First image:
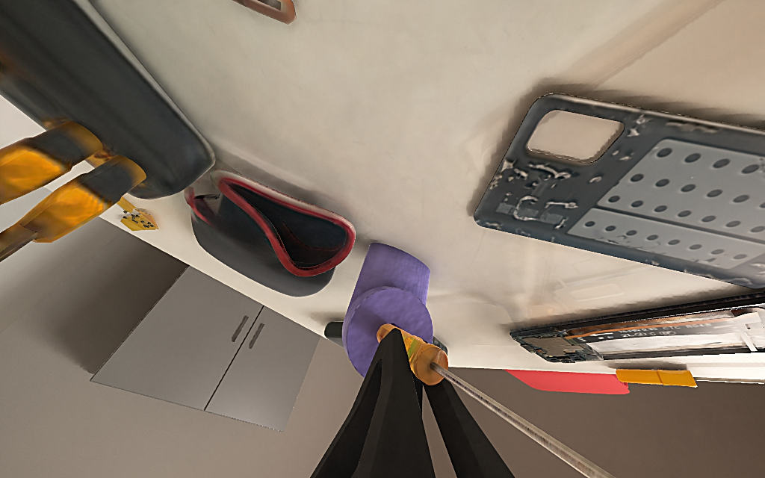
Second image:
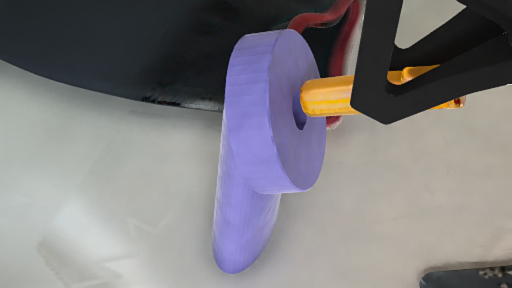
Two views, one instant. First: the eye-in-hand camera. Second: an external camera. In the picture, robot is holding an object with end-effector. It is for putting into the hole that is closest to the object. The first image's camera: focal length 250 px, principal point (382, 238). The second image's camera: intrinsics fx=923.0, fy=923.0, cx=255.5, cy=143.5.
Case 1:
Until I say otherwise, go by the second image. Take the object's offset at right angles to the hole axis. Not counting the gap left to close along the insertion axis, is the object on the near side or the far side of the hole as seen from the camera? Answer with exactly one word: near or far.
far
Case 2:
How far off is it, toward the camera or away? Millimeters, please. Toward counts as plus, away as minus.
-3.0 mm
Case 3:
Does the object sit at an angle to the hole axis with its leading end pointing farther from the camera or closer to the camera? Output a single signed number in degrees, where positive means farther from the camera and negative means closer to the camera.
-1
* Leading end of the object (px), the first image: (385, 334)
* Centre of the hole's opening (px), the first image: (392, 335)
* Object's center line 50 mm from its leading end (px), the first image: (428, 362)
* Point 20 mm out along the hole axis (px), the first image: (406, 344)
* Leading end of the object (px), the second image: (303, 99)
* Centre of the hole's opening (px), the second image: (299, 110)
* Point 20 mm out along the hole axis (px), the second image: (356, 104)
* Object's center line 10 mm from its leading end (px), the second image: (331, 96)
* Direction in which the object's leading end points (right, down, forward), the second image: [-0.92, 0.07, 0.38]
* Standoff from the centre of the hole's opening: 0.8 mm
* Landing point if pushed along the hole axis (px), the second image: (301, 99)
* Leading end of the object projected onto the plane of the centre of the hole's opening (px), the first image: (385, 333)
